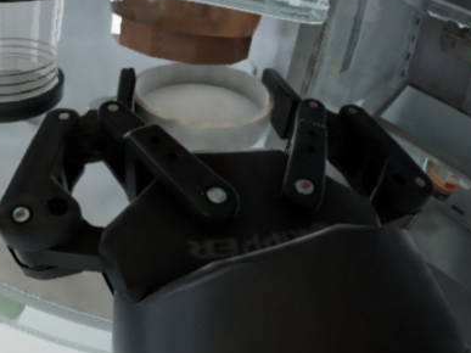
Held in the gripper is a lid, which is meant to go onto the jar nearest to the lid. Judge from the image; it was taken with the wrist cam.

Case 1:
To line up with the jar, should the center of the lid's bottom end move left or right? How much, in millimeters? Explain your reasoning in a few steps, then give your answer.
Leading end at (202, 87), jar at (180, 40)
Gap along the axis ≈ 21.5 mm
Pushed straight on, it lands at (210, 46)
Its miss has a component of 31.4 px right
Scale that way ≈ 2.06 px/mm
Offset = 31.4 / 2.06 = 15.2 mm
So: left, 15.2 mm

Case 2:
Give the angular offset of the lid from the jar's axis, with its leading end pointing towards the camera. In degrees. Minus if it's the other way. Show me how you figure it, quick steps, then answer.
Leading end at (202, 87)
10 mm back along its center line: (201, 104)
If it were straight, that would be at (199, 104)
The difference has a component of 0.5 px away from the camera
At about 0.83 px/mm, that's 0.5 / 0.83 = 0.6 mm
Its rear end leans asin(0.6 / 10) = 3° that way, so its leading end points towards the camera
So: +3

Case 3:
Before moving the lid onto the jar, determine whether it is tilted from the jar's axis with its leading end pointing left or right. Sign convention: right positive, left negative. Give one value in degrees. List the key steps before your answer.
Leading end at (202, 87)
10 mm back along its center line: (201, 104)
If it were straight, that would be at (199, 104)
The difference has a component of 1.9 px right
At about 1.91 px/mm, that's 1.9 / 1.91 = 1.0 mm
Its rear end leans asin(1.0 / 10) = 6° that way, so its leading end points left
So: -6

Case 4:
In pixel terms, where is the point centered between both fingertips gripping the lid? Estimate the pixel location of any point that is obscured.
(197, 79)

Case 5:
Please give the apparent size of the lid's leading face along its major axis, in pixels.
146 px

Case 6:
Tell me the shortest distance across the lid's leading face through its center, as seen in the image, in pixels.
65 px

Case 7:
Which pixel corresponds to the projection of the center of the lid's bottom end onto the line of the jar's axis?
(173, 81)

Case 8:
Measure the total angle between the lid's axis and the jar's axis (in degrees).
7°
